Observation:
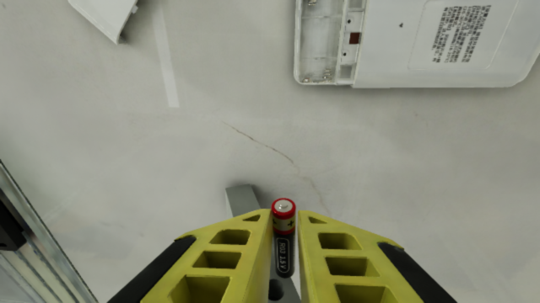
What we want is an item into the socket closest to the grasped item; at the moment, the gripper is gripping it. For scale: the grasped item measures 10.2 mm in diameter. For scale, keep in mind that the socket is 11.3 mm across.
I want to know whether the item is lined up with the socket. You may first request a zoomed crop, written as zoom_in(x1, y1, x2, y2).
zoom_in(240, 193, 350, 303)
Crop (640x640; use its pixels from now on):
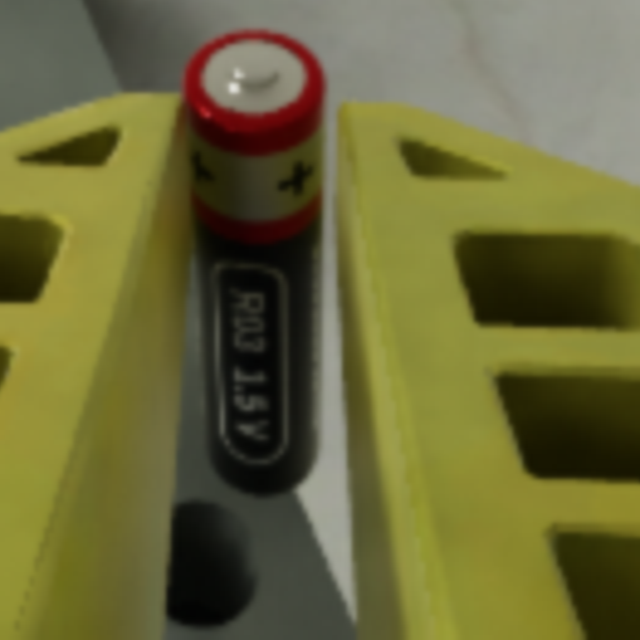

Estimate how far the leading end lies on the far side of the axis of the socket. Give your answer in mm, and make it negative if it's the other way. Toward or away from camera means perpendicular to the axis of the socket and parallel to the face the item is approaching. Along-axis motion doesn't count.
2.6

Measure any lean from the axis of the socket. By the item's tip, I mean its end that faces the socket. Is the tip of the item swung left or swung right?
It's swung right.

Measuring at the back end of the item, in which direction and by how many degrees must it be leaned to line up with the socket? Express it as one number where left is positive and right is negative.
-5°

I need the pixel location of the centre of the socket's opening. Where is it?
(200, 561)

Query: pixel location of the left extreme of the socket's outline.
(139, 550)

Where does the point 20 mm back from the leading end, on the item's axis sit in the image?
(259, 294)

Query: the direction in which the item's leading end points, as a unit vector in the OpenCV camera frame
[0.05, 0.87, 0.50]

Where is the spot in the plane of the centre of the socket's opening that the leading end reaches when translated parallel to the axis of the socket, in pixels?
(249, 541)
